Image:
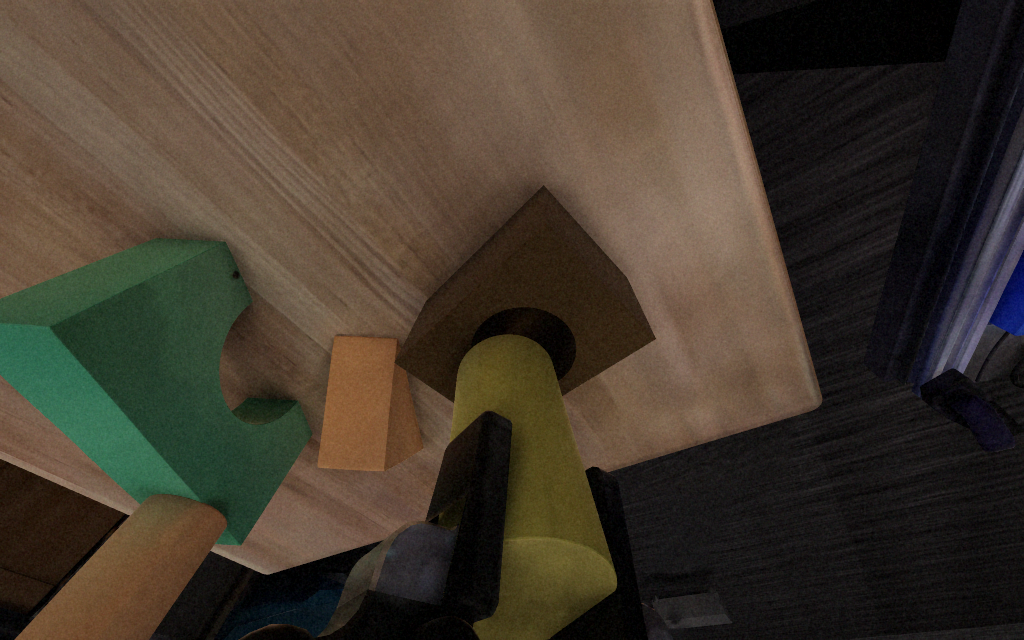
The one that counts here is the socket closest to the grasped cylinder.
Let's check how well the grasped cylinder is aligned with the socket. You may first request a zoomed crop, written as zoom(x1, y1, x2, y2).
zoom(320, 180, 780, 640)
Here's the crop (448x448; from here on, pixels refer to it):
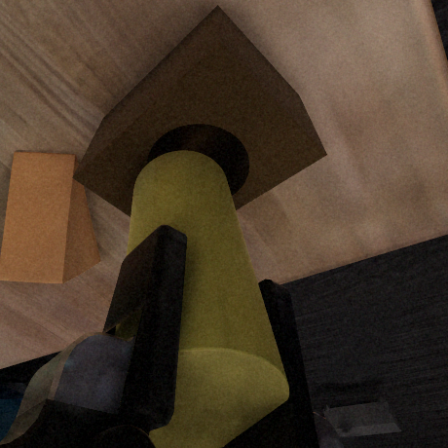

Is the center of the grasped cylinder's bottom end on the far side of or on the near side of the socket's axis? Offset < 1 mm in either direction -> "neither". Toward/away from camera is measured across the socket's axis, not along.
Far side

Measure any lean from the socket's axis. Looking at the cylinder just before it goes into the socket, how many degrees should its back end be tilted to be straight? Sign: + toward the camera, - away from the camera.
-9°

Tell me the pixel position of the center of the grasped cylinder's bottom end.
(180, 191)

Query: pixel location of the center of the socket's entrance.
(198, 167)

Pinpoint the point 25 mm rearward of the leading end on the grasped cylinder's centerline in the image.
(184, 234)

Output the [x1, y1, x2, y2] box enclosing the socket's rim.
[147, 124, 249, 204]

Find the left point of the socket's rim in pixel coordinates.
(146, 163)

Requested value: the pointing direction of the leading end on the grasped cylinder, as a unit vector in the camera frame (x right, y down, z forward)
[-0.06, -0.43, 0.90]

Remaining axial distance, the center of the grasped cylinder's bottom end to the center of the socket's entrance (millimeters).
5 mm

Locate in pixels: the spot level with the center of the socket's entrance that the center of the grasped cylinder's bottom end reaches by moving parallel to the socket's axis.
(181, 182)

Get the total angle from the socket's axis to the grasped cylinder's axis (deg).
11
